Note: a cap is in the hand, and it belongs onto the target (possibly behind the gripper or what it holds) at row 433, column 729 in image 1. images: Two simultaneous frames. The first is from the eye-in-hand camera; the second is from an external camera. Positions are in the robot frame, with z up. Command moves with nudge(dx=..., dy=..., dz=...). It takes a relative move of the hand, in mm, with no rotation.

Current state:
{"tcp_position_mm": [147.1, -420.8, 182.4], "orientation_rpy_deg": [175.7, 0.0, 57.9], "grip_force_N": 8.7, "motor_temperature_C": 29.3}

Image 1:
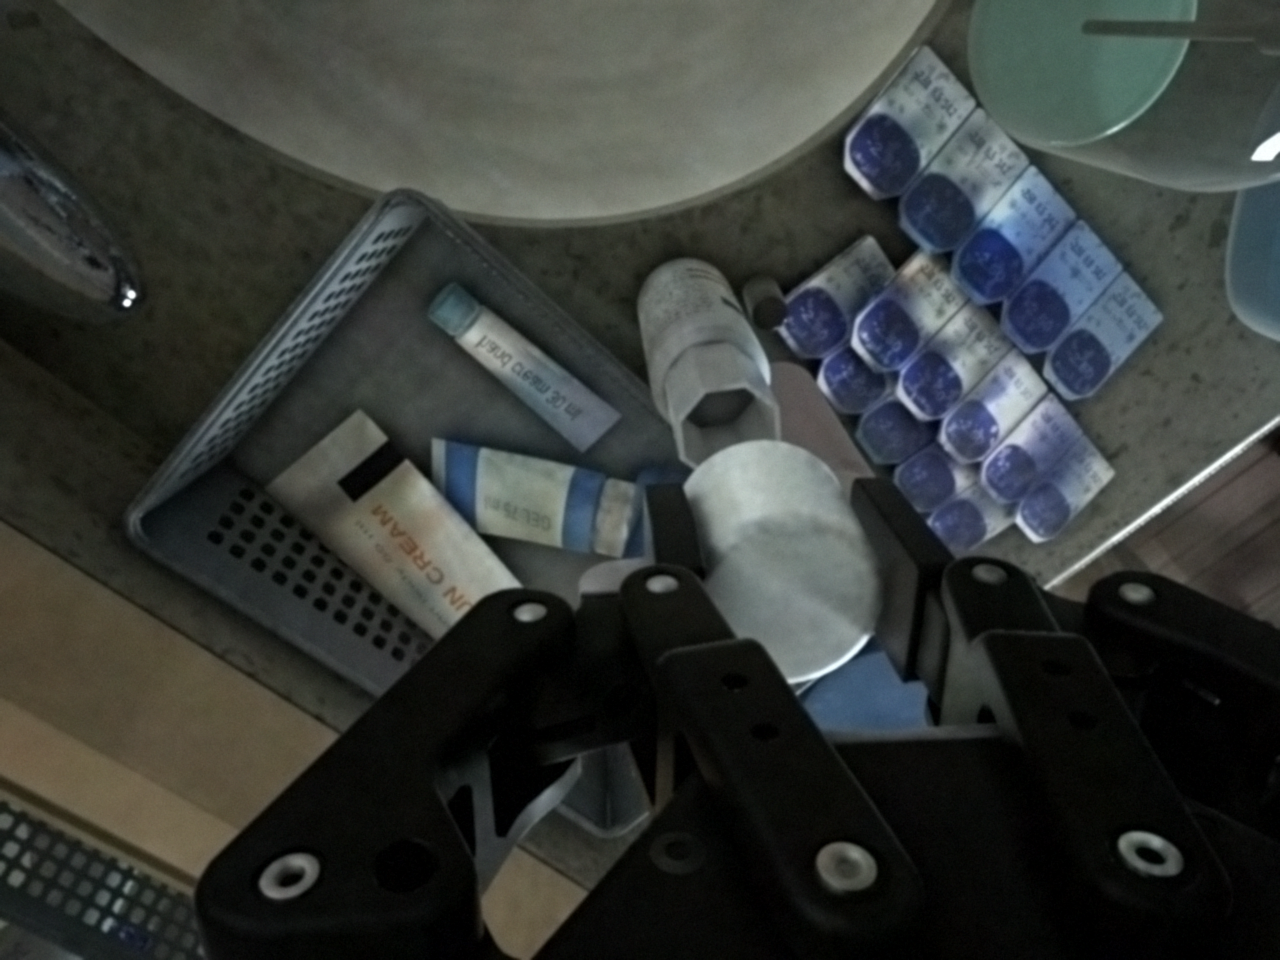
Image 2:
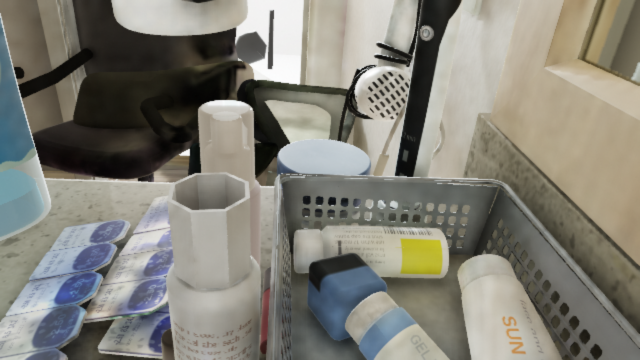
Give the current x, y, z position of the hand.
[147.1, -420.8, 182.4]
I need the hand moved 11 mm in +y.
nudge(dx=0.0, dy=11.0, dz=0.0)
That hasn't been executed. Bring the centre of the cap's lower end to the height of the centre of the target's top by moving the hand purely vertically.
nudge(dx=0.0, dy=0.0, dz=-57.2)
